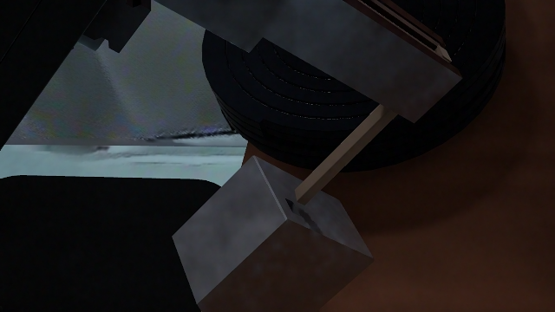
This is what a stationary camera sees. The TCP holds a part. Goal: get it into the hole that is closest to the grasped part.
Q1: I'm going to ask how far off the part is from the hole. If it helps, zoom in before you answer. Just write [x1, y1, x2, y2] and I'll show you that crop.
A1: [260, 110, 380, 230]
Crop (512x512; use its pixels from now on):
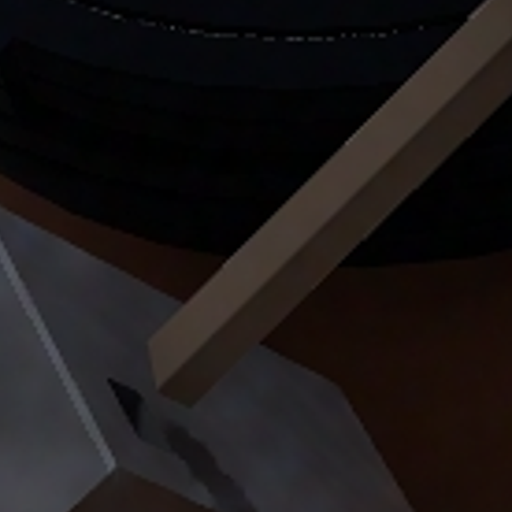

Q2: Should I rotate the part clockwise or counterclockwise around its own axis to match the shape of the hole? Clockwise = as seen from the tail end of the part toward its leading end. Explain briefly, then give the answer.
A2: Across its leading end, its midline runs from (152, 365) to (188, 383)
Matched to the hole, that would run from (153, 369) to (187, 379)
So it's rolled about 13° clockwise
Final answer: counterclockwise

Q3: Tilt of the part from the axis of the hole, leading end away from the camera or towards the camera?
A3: away

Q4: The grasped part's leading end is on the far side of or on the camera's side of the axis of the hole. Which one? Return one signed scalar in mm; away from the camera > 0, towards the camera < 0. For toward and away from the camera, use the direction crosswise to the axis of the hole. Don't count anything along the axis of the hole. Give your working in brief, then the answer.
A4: Leading end at (170, 374), hole at (140, 416)
Gap along the axis ≈ 2.2 mm
Pushed straight in, it lands at (146, 397)
Its miss has a component of 17.9 px away from the camera
Scale that way ≈ 5.02 px/mm
Offset = 17.9 / 5.02 = 3.6 mm
Final answer: 3.6
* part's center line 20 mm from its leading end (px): (371, 174)
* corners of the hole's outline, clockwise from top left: (105, 376), (141, 394), (175, 456), (138, 439)
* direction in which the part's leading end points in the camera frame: [-0.60, 0.64, 0.47]
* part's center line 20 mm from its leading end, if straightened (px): (390, 165)
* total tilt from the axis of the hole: 11 deg
